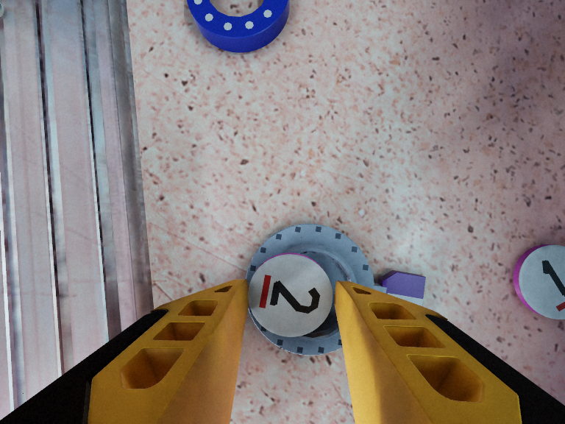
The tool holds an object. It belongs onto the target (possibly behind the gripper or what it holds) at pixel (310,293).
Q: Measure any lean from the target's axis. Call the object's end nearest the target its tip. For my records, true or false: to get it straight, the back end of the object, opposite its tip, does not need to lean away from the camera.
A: True
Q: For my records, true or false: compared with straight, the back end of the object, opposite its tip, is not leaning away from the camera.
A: False
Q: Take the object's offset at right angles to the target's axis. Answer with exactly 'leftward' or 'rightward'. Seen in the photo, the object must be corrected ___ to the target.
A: rightward
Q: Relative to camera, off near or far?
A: Near
